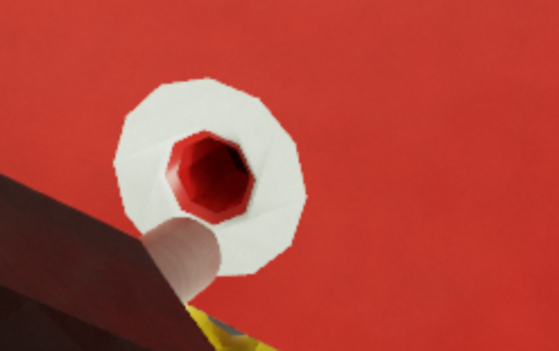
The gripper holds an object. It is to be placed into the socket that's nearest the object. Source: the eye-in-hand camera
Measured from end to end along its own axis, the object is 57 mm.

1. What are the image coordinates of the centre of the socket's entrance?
(206, 179)
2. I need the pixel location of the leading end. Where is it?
(205, 239)
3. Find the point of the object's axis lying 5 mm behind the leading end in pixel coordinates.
(184, 254)
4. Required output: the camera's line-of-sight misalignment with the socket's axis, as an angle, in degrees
30
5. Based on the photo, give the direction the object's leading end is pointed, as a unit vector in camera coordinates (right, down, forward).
[0.46, -0.16, 0.87]
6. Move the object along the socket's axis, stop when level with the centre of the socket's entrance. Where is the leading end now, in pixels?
(315, 157)
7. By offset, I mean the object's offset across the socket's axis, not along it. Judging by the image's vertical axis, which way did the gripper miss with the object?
Up
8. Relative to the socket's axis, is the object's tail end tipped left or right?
right
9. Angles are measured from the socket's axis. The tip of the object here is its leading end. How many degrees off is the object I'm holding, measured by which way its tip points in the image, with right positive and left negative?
-6°
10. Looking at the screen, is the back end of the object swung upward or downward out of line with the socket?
upward
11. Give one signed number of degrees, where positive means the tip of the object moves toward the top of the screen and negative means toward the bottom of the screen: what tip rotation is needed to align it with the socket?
6
